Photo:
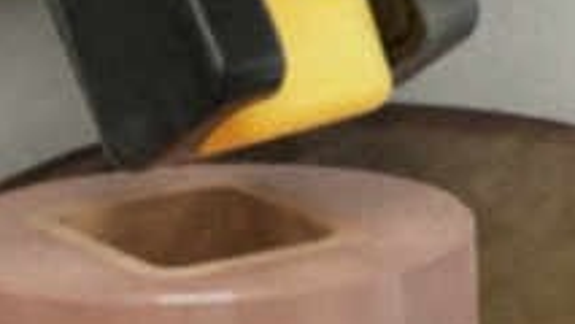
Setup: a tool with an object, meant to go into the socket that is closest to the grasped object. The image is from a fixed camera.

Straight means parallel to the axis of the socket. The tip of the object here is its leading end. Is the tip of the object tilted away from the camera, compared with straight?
No

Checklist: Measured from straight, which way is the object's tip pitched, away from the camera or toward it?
The tip is pitched 11° toward the camera.

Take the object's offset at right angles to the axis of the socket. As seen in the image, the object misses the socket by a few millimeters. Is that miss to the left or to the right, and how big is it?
To the right, 7 mm

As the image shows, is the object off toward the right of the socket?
Yes

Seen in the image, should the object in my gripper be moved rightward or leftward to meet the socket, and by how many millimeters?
Leftward, 7 mm

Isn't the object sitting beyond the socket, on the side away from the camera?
No

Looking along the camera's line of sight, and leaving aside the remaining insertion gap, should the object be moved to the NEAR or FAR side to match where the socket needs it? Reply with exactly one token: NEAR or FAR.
FAR

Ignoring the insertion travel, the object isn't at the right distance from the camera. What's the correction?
Move it farther from the camera.

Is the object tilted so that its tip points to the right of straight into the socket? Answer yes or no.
yes
